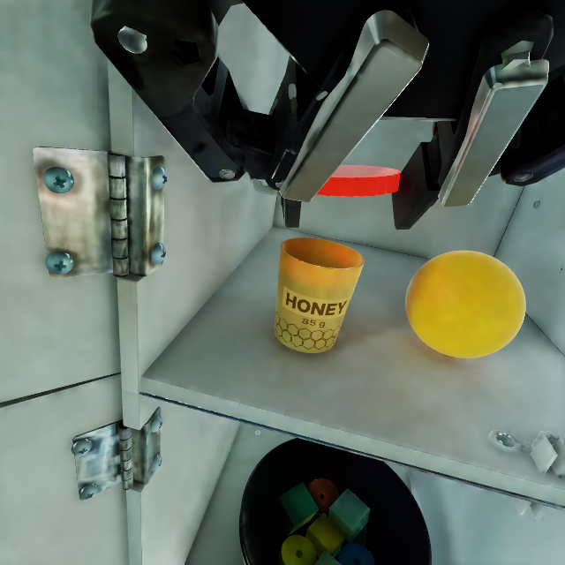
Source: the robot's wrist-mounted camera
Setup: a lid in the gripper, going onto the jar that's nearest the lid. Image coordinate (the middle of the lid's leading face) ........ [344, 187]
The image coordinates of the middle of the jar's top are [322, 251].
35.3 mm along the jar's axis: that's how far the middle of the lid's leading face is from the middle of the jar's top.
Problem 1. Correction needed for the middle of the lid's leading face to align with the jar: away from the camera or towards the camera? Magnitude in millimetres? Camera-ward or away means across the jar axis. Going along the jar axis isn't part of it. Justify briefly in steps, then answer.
Bottom at [344, 187], jar at [322, 251]
Gap along the axis ≈ 35.3 mm
Pushed straight on, it lands at [329, 255]
Its miss has a component of 2.3 px towards the camera
Scale that way ≈ 0.62 px/mm
Offset = 2.3 / 0.62 = 3.7 mm
So: away, 3.7 mm

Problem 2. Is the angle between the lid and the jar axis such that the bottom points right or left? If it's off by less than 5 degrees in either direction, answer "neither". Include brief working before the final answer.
Bottom at [344, 187]
10 mm back along its center line: [346, 165]
If it were straight, that would be at [349, 165]
The difference has a component of 3.5 px left
At about 2.16 px/mm, that's 3.5 / 2.16 = 1.6 mm
Its rear end leans asin(1.6 / 10) = 9° that way, so its bottom points right
So: right

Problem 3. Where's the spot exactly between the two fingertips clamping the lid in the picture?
[343, 211]

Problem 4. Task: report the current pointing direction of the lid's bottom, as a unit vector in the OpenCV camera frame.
[0.01, 0.91, 0.41]
